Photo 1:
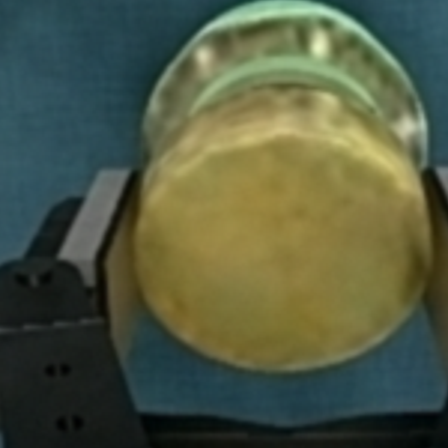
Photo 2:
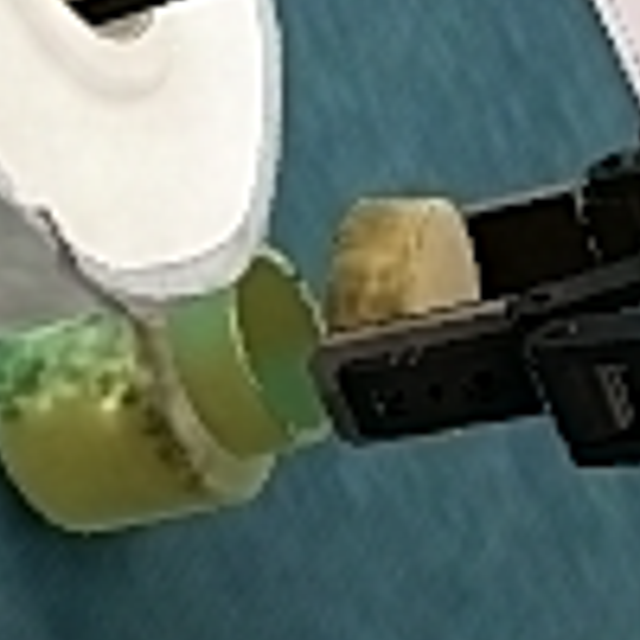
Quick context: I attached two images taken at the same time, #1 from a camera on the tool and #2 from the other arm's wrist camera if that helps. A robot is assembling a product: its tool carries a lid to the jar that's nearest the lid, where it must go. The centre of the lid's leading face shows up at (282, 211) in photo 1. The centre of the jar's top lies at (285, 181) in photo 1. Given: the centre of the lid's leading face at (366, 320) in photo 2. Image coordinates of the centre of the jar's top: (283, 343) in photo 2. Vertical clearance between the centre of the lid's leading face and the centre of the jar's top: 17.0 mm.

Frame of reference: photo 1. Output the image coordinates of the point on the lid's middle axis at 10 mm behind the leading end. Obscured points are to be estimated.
(282, 246)
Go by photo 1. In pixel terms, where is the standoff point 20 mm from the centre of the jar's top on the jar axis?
(285, 217)
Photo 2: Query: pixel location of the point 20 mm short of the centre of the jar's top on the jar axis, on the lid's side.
(382, 316)
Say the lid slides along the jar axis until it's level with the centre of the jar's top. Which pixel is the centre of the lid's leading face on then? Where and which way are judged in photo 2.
(282, 343)
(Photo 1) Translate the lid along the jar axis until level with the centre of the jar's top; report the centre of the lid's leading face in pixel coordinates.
(281, 180)
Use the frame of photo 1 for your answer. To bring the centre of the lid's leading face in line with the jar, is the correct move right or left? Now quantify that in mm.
1 mm right
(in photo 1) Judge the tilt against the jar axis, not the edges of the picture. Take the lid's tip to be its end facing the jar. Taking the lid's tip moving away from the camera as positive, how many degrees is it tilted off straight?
-15°
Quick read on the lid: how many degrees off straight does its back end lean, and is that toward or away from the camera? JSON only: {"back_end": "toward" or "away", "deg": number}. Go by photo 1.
{"back_end": "away", "deg": 15}
